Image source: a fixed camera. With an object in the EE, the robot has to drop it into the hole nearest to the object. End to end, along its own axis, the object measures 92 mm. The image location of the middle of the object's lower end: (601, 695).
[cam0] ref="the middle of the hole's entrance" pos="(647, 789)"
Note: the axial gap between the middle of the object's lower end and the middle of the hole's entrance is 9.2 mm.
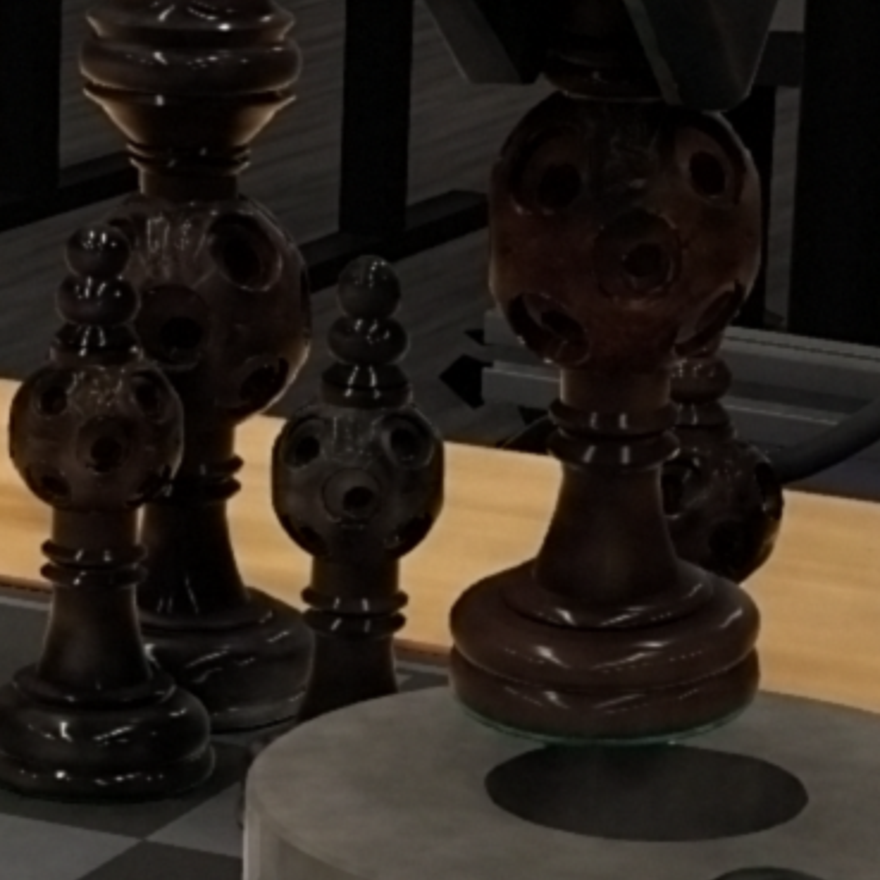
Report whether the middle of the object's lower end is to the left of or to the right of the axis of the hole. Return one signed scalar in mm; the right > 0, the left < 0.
-5.0

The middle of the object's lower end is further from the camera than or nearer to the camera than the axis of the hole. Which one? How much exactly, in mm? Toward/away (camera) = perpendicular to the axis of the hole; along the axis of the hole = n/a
Further, 0.8 mm

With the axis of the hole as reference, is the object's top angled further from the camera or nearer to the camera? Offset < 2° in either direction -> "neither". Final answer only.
Nearer

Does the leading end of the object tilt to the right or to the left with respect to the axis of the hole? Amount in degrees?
Right, 0.8°
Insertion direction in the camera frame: [-0.03, 0.97, 0.24]
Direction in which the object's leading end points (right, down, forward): [-0.01, 0.96, 0.28]
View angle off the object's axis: 70.7°
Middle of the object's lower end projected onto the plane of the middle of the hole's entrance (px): (597, 784)
